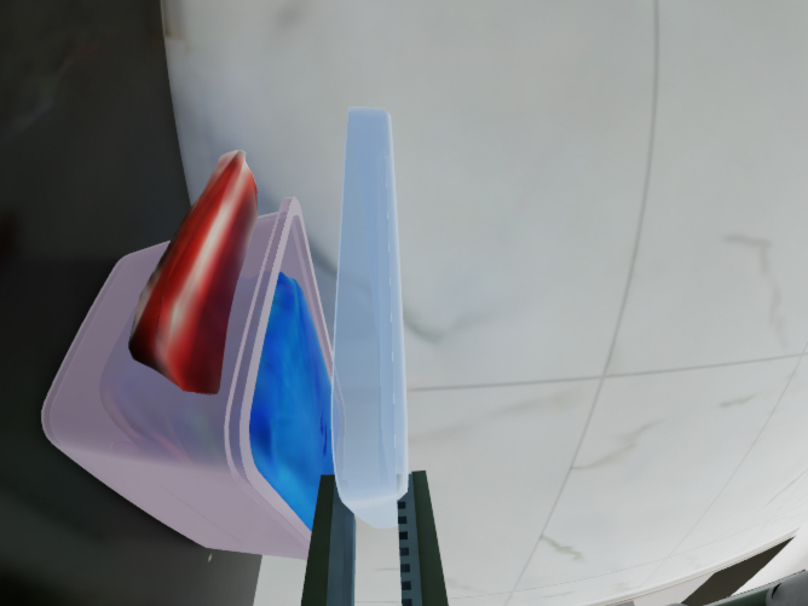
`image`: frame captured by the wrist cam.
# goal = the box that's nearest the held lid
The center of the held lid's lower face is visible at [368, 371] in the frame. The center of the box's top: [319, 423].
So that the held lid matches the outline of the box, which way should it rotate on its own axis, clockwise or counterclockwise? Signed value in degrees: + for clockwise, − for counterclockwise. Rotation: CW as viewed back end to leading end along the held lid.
12

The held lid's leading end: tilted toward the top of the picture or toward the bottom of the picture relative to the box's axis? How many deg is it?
1° up

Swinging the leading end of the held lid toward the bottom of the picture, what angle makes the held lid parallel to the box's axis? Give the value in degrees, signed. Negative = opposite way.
1

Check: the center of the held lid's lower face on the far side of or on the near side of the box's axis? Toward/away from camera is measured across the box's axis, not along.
Near side
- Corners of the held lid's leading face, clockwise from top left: [349, 85], [377, 340], [380, 532], [328, 496]
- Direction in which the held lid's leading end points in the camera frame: [-1.00, 0.03, 0.04]
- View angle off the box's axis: 79°
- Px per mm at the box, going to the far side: 0.4
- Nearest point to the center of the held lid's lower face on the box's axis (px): [372, 422]
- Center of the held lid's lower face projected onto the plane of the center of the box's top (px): [311, 373]
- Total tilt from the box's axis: 1°
